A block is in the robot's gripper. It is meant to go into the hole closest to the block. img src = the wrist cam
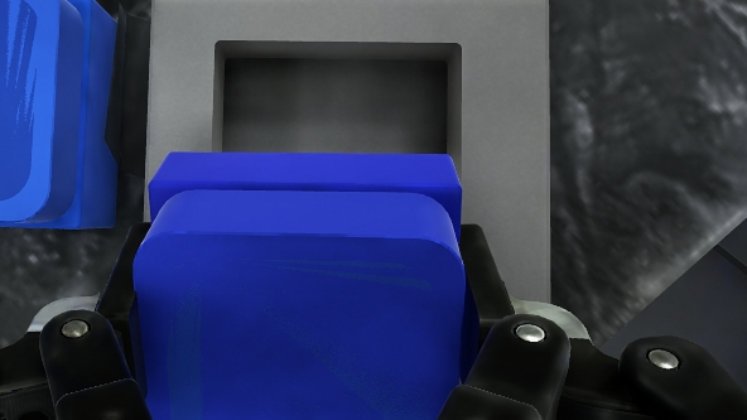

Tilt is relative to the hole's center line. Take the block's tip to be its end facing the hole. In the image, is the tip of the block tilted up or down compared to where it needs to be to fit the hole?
up
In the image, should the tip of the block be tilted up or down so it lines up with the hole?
down
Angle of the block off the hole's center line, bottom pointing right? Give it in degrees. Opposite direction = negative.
2.6
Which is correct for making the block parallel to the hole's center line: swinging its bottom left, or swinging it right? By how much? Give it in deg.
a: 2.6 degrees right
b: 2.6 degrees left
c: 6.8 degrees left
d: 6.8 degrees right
b
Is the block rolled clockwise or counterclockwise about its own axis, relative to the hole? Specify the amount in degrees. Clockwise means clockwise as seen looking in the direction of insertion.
Counterclockwise, 1.0 degrees
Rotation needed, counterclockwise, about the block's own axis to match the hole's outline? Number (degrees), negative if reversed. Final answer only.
-1.0
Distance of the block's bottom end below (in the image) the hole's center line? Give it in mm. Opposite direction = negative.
28
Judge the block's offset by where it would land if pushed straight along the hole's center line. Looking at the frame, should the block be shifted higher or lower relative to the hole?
Higher
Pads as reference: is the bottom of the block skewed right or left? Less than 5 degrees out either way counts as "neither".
neither
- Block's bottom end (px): [308, 279]
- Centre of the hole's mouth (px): [335, 164]
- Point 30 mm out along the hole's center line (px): [338, 155]
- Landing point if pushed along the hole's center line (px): [308, 274]
